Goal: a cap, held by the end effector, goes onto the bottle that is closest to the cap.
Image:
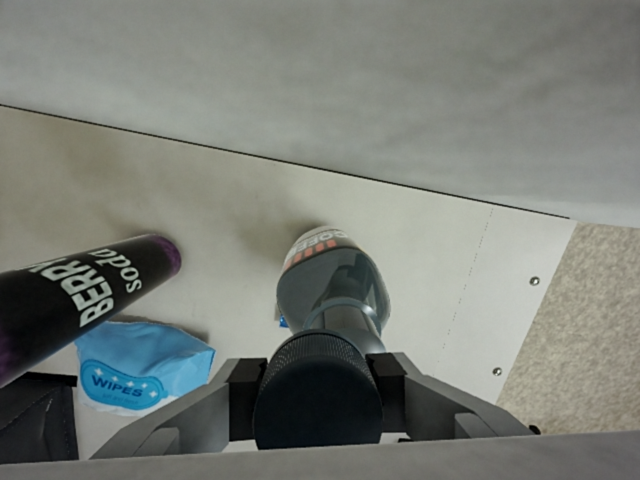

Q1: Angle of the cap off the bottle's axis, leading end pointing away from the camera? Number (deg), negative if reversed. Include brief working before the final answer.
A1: Leading end at [317, 380]
10 mm back along its center line: [318, 401]
If it were straight, that would be at [318, 407]
The difference has a component of 5.7 px towards the camera
At about 2.43 px/mm, that's 5.7 / 2.43 = 2.3 mm
Its rear end leans asin(2.3 / 10) = 13° that way, so its leading end points away from the camera
Final answer: +13
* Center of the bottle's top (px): [348, 362]
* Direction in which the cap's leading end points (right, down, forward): [-0.04, 0.01, 1.00]
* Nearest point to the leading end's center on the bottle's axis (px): [351, 377]
